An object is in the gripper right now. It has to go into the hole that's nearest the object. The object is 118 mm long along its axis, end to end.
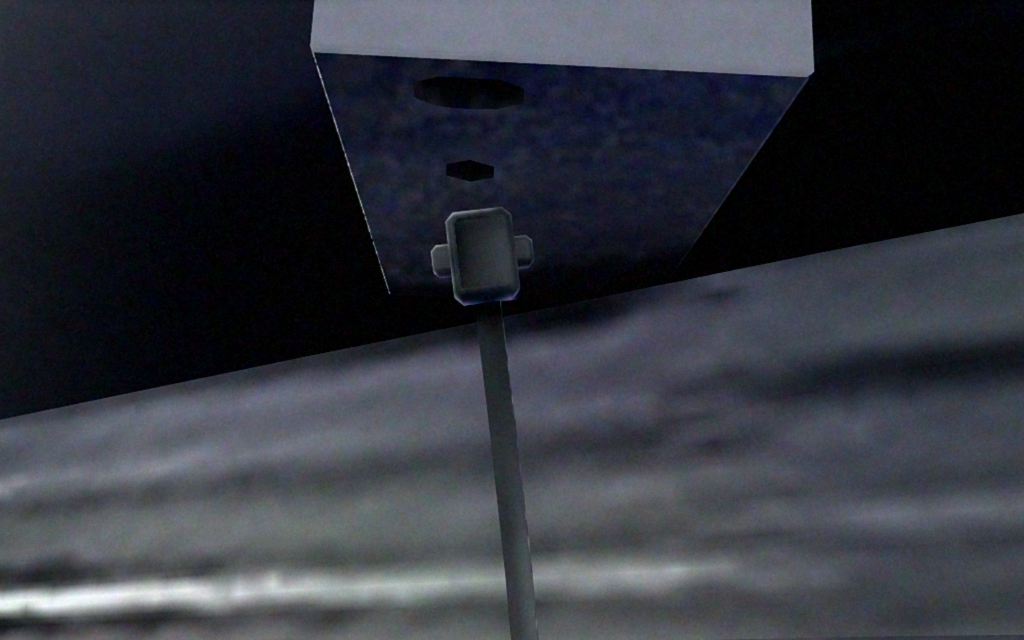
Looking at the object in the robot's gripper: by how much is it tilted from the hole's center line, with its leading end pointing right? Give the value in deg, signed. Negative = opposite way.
-7
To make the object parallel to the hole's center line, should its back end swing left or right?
left
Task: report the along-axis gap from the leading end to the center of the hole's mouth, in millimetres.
14.3
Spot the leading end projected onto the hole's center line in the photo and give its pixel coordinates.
(462, 214)
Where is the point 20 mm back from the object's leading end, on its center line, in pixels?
(490, 397)
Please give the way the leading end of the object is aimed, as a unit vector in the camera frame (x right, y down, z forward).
[-0.07, -0.99, 0.11]
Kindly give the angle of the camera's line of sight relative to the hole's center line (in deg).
63
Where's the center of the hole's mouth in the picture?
(468, 94)
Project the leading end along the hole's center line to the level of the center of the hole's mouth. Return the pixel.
(483, 91)
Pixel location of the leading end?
(477, 212)
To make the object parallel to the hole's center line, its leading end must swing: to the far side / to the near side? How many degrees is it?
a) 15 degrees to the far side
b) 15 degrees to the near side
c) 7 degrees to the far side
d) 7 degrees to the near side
c
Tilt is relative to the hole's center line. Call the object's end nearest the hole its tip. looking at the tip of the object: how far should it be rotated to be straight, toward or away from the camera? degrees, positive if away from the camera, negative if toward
+7°
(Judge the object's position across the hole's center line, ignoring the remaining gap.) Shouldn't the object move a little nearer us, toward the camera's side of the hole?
No
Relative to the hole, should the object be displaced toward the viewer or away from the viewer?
Away from the viewer
